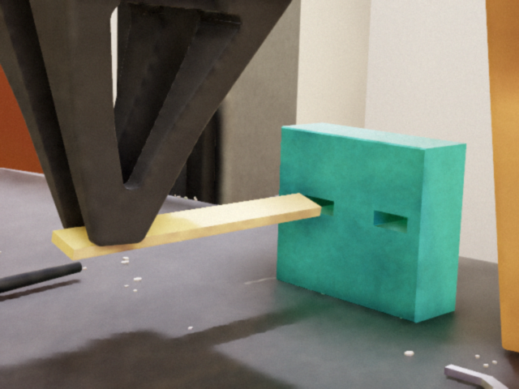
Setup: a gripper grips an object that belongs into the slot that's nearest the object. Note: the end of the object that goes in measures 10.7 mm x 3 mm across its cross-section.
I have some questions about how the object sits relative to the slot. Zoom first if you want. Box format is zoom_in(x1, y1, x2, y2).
zoom_in(210, 90, 400, 280)
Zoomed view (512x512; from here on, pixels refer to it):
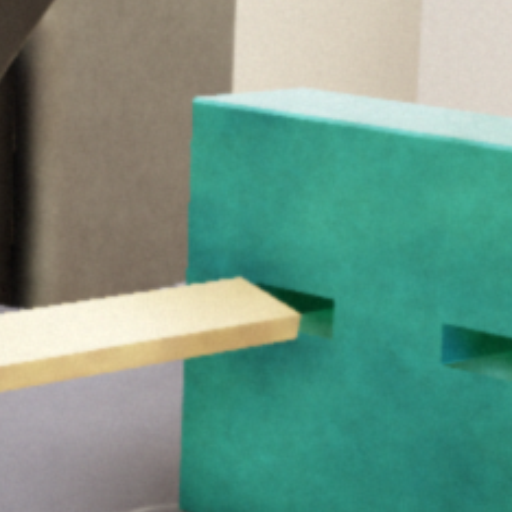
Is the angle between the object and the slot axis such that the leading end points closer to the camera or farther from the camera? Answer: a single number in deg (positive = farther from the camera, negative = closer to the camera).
-1
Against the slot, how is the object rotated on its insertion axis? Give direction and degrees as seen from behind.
Clockwise 14°
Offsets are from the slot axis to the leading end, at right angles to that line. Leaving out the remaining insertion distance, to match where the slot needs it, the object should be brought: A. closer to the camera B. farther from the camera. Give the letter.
B
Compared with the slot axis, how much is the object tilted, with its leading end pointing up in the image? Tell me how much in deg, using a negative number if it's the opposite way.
0
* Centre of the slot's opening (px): (293, 310)
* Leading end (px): (270, 307)
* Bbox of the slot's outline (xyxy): [254, 282, 334, 339]
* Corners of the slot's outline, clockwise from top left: (255, 282), (334, 299), (332, 339), (254, 321)
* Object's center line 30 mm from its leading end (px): (71, 339)
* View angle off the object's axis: 45°
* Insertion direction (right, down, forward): [0.72, -0.11, 0.68]
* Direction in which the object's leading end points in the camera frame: [0.73, -0.11, 0.67]
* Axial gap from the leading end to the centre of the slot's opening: 6.1 mm
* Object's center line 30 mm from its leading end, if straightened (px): (74, 340)
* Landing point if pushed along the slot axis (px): (307, 301)
